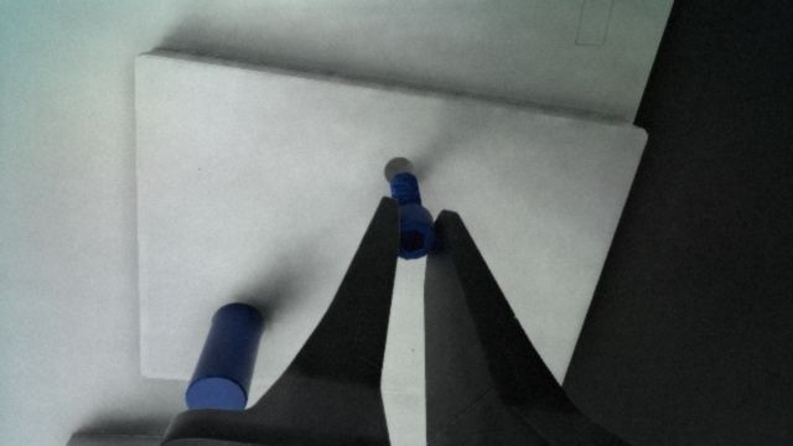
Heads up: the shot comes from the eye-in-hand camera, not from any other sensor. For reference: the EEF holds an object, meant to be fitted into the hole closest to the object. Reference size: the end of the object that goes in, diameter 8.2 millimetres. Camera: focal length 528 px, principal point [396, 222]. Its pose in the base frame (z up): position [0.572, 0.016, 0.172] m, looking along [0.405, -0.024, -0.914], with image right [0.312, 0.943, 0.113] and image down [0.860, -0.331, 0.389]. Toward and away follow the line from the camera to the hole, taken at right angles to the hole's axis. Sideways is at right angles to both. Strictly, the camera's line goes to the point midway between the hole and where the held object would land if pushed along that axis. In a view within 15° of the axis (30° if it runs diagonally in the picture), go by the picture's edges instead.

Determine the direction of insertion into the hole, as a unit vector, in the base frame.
[0.00, 0.00, -1.00]
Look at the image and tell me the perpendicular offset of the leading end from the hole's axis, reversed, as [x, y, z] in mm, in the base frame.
[-3.1, 0.0, 0.0]
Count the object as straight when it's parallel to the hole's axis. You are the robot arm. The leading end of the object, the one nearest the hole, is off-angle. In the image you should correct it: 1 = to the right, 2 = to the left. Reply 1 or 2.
2
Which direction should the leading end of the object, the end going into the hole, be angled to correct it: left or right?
left
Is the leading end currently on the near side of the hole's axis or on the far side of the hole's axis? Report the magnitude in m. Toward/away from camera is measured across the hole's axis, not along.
0.0031 m to the far side
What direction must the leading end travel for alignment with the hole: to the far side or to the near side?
near side
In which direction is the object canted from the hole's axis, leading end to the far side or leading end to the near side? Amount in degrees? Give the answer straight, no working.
10.3 deg to the near side
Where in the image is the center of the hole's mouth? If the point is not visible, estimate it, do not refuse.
[399, 171]
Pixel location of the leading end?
[403, 183]
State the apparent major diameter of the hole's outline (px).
30
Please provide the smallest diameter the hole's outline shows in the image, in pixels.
28
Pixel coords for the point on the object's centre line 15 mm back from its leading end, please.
[407, 211]
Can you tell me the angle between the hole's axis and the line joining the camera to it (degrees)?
18.8
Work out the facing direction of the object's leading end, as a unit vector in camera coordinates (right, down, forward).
[-0.06, -0.57, 0.82]
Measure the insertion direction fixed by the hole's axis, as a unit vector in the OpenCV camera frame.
[-0.11, -0.39, 0.91]
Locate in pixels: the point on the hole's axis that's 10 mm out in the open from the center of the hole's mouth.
[403, 182]
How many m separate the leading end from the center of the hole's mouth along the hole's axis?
0.0020 m
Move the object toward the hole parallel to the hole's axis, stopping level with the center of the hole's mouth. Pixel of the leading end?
[403, 181]
